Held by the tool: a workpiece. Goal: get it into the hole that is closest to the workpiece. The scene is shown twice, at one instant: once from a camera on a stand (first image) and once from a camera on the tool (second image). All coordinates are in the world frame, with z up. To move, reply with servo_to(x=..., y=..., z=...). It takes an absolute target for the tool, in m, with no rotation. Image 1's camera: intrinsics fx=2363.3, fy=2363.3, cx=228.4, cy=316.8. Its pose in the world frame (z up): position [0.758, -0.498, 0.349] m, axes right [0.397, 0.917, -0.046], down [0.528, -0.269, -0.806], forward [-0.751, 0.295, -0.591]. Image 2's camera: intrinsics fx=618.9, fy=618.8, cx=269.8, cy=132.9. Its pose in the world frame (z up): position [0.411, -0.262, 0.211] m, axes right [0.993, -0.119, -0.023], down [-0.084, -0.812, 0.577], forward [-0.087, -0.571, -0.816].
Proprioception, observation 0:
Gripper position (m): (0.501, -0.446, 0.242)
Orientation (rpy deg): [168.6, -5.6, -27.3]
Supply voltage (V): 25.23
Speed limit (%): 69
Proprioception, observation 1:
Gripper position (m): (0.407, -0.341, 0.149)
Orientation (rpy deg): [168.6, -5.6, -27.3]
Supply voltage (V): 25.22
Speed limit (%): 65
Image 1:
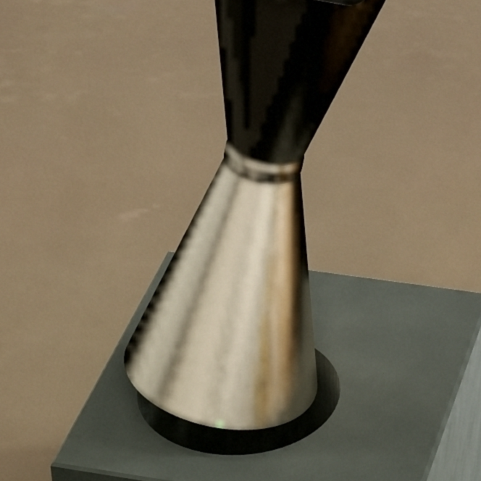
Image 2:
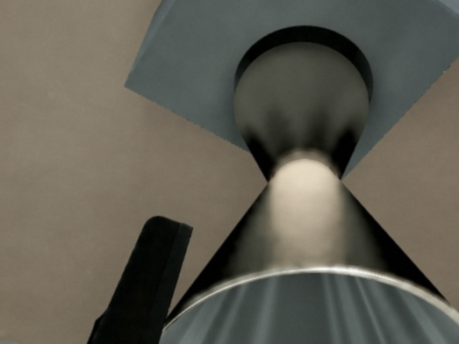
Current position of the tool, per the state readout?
(0.407, -0.341, 0.149)

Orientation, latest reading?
[168.6, -5.6, -27.3]

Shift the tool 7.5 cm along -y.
servo_to(x=0.407, y=-0.416, z=0.149)
